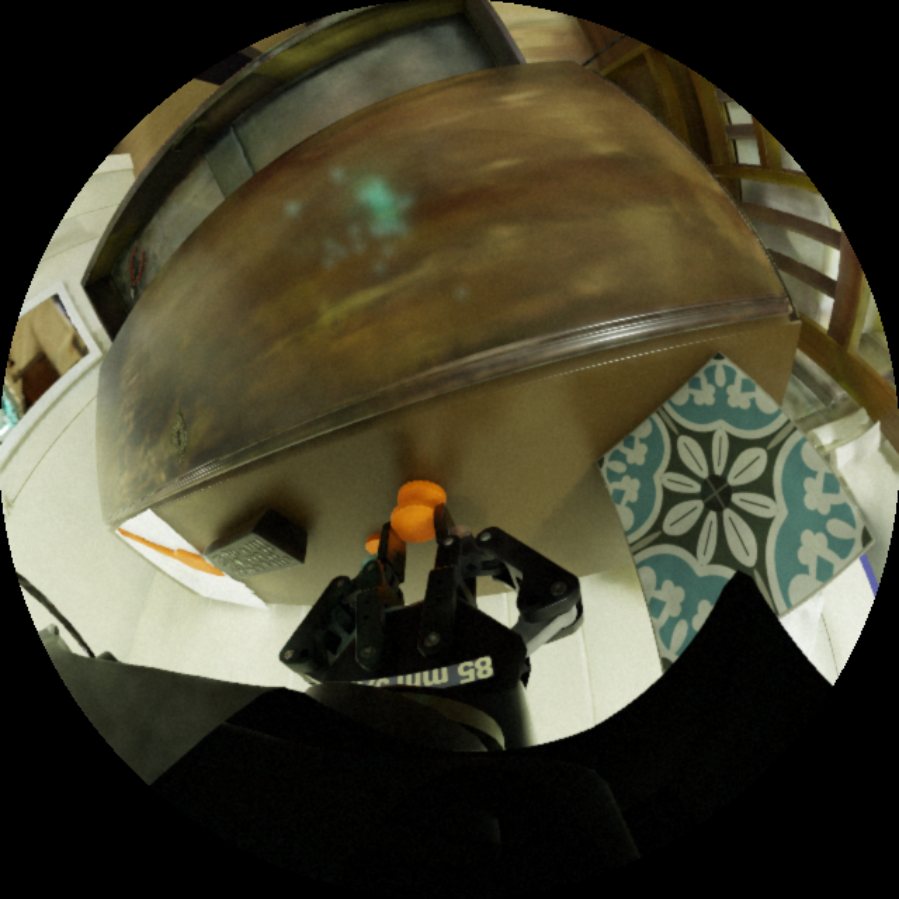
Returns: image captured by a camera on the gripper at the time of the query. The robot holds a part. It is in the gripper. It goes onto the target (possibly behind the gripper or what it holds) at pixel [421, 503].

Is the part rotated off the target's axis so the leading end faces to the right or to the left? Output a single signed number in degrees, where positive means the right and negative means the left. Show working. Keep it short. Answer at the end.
Leading end at (416, 518)
10 mm back along its center line: (416, 529)
If it were straight, that would be at (415, 531)
The difference has a component of 1.7 px to the right
At about 1.64 px/mm, that's 1.7 / 1.64 = 1.0 mm
Its rear end leans asin(1.0 / 10) = 6° that way, so its leading end points to the left
Answer: -6
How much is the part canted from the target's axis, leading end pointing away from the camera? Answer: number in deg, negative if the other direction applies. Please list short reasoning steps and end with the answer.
If it were straight, the part would be seen about 56° from end-on
It's seen about 42° from end-on
Its rear end leans 56 - 42 = 14° nearer to the camera, so its leading end points further from the camera
Answer: 14
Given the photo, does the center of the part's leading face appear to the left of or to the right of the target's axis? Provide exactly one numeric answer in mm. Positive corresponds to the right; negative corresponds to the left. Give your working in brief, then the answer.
Leading end at (416, 518), target at (421, 503)
Gap along the axis ≈ 12.3 mm
Pushed straight on, it lands at (417, 502)
Its miss has a component of 3.8 px to the left
Scale that way ≈ 1.52 px/mm
Offset = 3.8 / 1.52 = 2.5 mm
Answer: -2.5
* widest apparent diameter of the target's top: 49 px
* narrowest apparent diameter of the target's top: 29 px
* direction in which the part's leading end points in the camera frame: [-0.12, -0.49, 0.86]
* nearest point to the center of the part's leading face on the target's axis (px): (420, 519)
